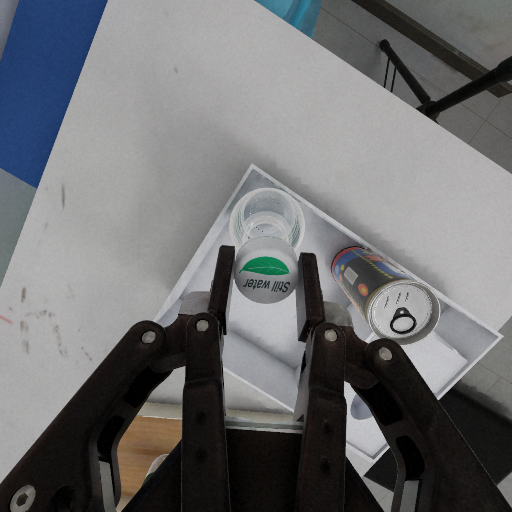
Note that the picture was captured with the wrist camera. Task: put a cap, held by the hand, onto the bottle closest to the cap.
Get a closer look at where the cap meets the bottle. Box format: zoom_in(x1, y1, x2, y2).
zoom_in(180, 180, 330, 330)
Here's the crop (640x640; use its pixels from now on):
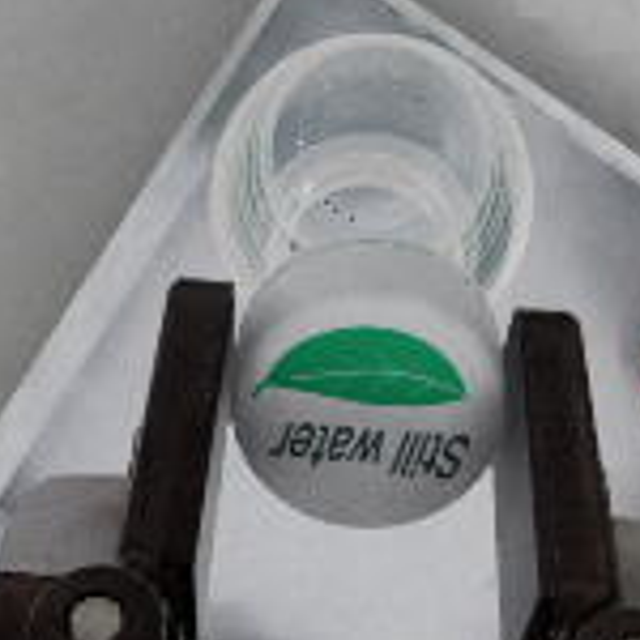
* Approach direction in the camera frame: [0.05, -0.23, 0.97]

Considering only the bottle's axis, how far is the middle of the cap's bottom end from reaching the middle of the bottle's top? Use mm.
Unclear from nearly end-on: about 0 to 8 mm. A side view would settle it.

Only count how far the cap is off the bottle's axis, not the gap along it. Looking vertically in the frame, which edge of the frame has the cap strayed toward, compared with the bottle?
The bottom edge

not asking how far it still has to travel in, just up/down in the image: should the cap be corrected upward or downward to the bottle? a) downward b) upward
b
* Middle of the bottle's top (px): (363, 270)

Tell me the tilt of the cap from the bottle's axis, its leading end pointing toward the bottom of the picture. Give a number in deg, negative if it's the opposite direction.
-11
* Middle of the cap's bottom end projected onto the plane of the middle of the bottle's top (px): (368, 343)
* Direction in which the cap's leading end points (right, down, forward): [0.03, -0.42, 0.91]
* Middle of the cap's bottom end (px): (367, 354)
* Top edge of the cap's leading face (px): (369, 231)
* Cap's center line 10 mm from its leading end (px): (368, 392)
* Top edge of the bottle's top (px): (364, 169)
